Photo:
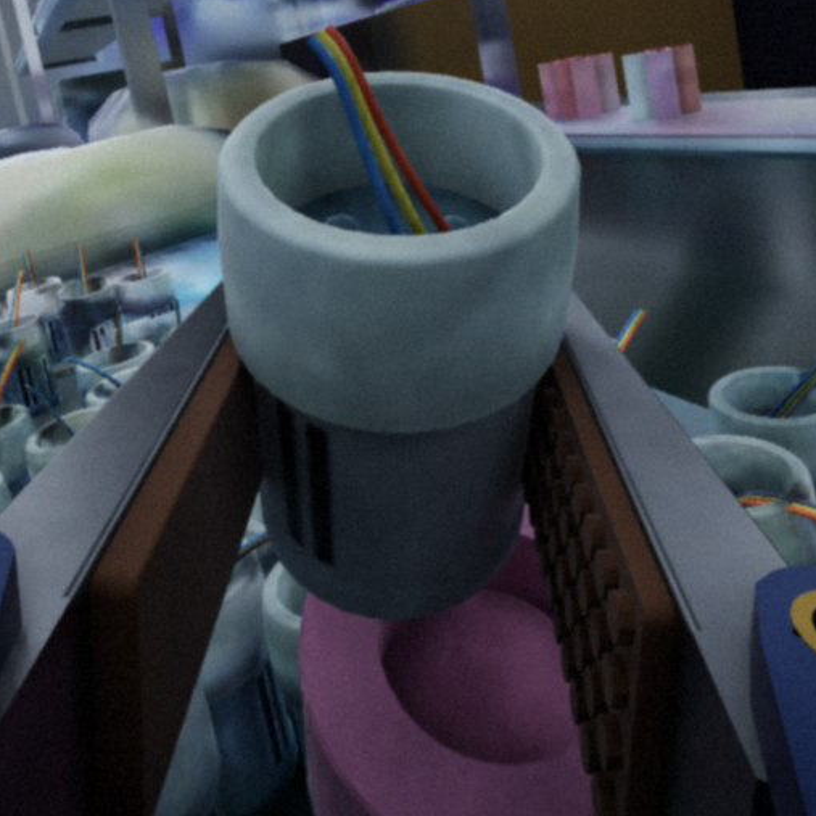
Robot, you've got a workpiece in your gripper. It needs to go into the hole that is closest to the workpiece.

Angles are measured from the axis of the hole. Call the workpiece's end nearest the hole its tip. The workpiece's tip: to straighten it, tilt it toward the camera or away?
Toward, by 4°.
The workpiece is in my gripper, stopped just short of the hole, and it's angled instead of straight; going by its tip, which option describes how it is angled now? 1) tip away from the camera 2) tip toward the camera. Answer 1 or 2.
1
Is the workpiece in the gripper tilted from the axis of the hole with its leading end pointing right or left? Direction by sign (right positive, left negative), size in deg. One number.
-1
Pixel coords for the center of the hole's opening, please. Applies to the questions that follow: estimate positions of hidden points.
[493, 630]
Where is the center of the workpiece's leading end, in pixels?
[392, 489]
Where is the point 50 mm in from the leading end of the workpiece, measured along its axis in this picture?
[398, 166]
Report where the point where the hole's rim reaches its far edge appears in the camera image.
[493, 527]
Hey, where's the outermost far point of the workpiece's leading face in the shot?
[405, 389]
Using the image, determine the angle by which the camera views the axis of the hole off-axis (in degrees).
32°
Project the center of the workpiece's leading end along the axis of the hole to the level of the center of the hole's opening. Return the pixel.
[390, 629]
